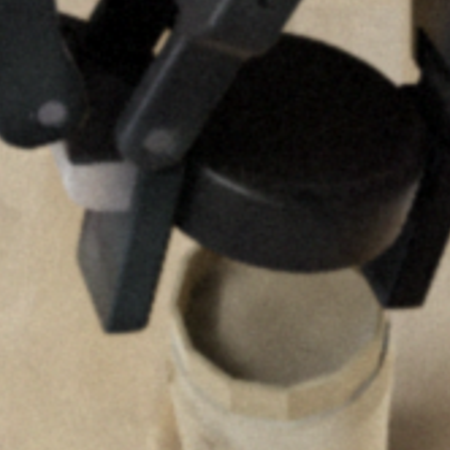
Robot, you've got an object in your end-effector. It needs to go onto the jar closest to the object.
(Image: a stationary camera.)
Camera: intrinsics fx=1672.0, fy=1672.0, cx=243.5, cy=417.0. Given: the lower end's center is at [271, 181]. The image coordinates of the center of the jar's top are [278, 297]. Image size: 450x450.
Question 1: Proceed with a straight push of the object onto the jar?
No. Swing the object's upper end 14 degrees left and 18 degrees to the near side, pivoting on its lower end. Then push it straight on.
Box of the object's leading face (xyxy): [134, 97, 405, 274]
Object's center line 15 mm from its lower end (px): [291, 111]
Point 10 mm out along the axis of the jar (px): [277, 270]
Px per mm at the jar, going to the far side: 4.4
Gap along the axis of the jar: 39 mm
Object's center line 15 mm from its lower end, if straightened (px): [269, 129]
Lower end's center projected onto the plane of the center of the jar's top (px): [275, 296]
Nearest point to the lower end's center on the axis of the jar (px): [275, 182]
